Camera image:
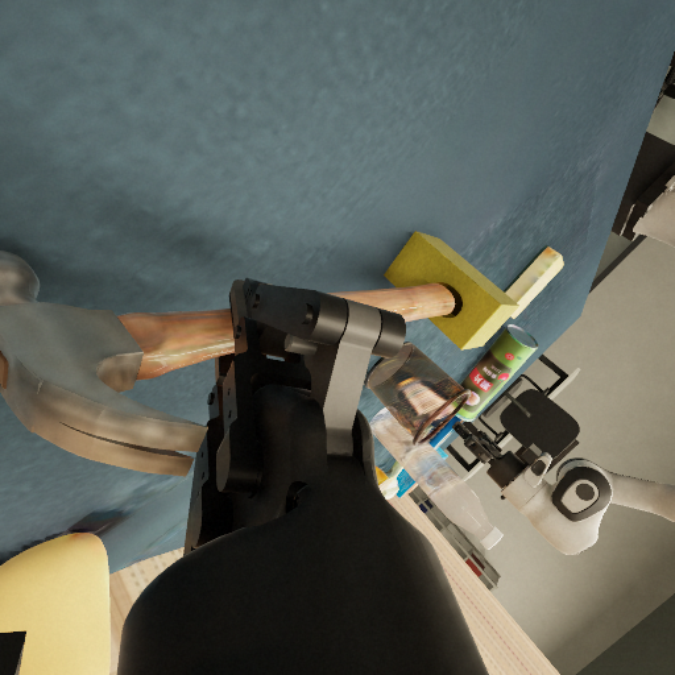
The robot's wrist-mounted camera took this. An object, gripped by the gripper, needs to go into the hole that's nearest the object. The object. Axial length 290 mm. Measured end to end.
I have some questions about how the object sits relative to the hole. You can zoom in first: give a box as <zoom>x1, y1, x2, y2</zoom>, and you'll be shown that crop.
<zoom>320, 230, 470, 380</zoom>
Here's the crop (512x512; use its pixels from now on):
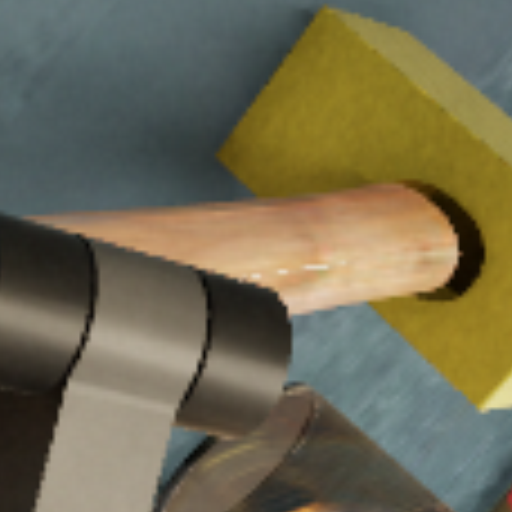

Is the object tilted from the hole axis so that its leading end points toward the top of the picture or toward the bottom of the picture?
up

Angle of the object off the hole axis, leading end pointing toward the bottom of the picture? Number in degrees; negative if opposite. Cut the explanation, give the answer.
-6

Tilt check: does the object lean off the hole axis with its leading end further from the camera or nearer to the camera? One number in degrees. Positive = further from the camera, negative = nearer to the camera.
-1

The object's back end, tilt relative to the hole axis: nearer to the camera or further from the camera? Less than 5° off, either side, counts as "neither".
neither
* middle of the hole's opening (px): (422,240)
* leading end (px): (406,236)
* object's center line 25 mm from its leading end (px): (357,244)
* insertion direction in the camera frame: [0.60, -0.05, 0.80]
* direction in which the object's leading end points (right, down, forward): [0.62, -0.14, 0.77]

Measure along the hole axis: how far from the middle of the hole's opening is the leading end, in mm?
Hard to tell at this size: probably 0 to 11 mm. A closer look would help.
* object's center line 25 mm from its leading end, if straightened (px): (359,233)
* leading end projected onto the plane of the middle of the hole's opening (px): (419,237)
